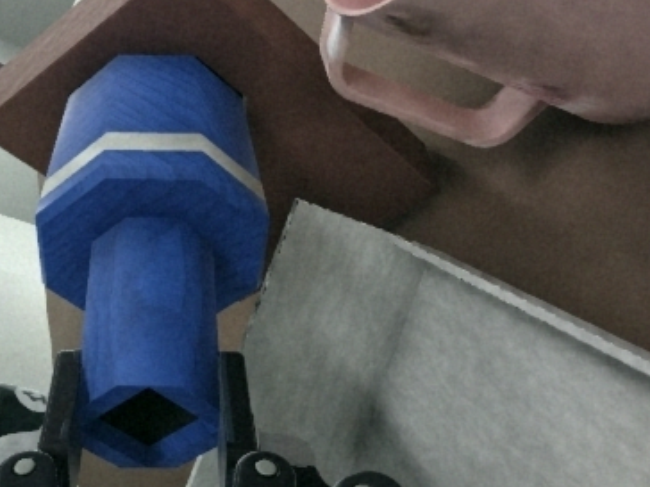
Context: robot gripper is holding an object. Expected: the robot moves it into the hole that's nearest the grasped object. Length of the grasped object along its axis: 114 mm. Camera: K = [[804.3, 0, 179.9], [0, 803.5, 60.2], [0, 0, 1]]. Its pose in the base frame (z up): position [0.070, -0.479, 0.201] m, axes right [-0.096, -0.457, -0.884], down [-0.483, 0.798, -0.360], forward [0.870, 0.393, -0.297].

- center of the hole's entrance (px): (157, 124)
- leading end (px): (155, 124)
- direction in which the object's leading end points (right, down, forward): [-0.01, -0.56, 0.83]
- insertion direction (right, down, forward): [-0.01, -0.63, 0.78]
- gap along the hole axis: 0.34 cm
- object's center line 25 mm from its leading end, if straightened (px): (154, 177)
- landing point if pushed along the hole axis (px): (155, 117)
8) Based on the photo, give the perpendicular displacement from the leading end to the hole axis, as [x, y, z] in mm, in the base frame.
[0.5, 2.6, -2.0]
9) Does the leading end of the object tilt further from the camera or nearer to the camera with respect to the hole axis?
further
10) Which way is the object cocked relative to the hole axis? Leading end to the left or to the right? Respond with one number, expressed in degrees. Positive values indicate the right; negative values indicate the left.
0
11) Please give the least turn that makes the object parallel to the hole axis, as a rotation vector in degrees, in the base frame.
[0, -2, -4]
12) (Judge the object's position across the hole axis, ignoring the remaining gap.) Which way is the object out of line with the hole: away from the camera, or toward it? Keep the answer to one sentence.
It is out of line toward the camera.
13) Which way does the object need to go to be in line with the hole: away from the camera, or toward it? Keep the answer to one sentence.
It needs to go away from the camera.
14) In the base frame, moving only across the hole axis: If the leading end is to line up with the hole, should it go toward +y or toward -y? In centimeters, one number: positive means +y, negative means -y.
0.26
